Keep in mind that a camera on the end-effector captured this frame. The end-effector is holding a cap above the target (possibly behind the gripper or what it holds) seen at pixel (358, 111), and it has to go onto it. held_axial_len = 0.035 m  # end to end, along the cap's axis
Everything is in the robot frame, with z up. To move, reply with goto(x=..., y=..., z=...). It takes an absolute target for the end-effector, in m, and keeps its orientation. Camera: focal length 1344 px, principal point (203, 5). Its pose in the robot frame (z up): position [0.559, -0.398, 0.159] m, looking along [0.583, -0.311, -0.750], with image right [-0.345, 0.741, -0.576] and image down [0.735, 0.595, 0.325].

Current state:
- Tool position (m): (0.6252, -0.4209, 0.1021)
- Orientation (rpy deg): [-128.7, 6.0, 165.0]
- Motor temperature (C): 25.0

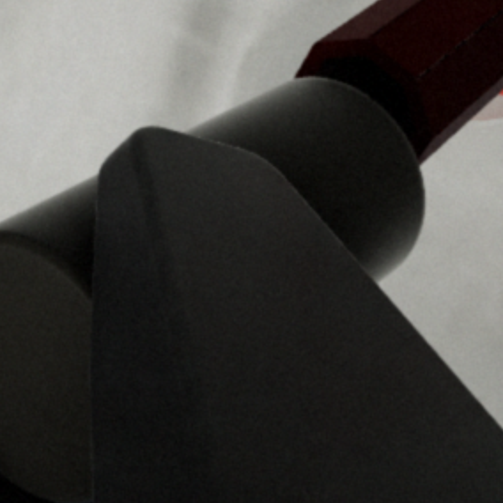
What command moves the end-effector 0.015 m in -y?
goto(x=0.6252, y=-0.4359, z=0.1021)
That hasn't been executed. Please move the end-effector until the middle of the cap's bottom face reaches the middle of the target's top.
goto(x=0.6211, y=-0.4226, z=0.0982)
